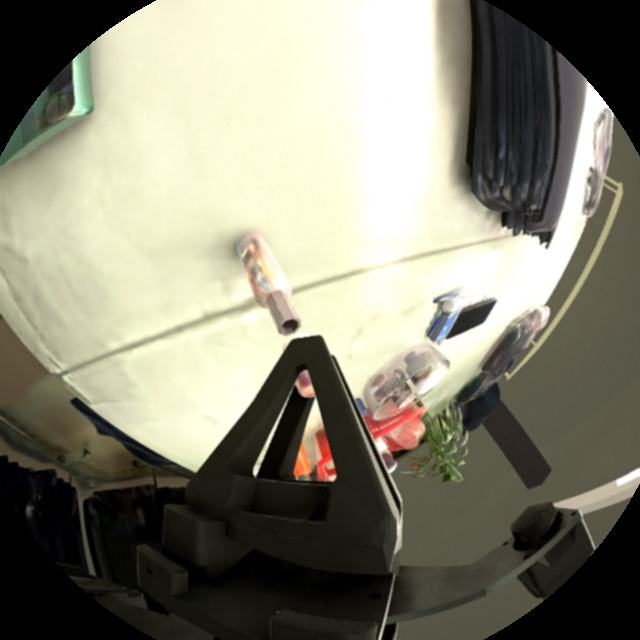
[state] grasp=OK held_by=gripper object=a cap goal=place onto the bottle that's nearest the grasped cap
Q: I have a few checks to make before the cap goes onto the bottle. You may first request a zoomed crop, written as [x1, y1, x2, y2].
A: [250, 290, 350, 390]
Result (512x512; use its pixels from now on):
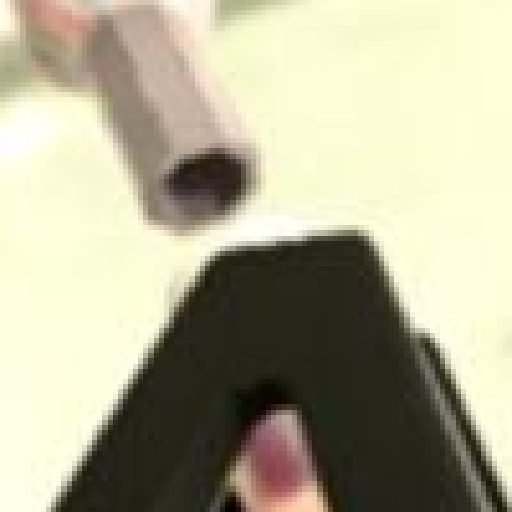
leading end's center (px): (245, 275)
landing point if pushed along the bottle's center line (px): (211, 207)
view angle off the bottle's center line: 48 deg
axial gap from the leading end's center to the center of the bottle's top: 0.95 cm
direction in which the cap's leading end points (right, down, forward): [-0.39, -0.66, 0.64]
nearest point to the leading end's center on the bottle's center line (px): (237, 256)
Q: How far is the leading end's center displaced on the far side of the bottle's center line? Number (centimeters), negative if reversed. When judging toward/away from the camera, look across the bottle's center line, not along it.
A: 0.31
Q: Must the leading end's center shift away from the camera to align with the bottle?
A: no
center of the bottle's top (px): (203, 187)
